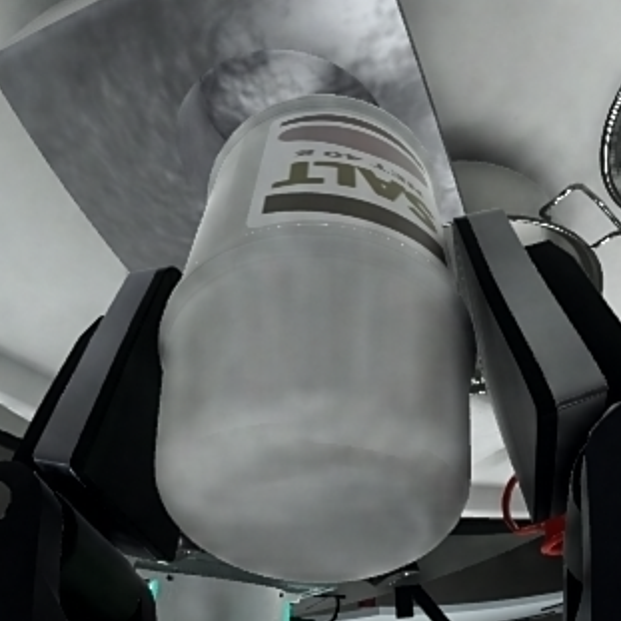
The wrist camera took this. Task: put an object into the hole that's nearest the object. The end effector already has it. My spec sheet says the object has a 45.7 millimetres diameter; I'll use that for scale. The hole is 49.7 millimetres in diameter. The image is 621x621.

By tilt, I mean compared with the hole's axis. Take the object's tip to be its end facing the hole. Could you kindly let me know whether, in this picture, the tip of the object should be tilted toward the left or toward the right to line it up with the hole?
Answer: The tip should be tilted toward the left.
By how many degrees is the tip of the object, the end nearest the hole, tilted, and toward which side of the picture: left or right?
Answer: 2° to the right
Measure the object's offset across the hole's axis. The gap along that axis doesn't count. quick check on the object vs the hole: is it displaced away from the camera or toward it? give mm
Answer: toward the camera, 1.4 mm
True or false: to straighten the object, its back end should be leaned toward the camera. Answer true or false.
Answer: false
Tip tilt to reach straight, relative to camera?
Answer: 16° toward the camera.
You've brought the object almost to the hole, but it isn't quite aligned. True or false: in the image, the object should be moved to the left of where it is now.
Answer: True
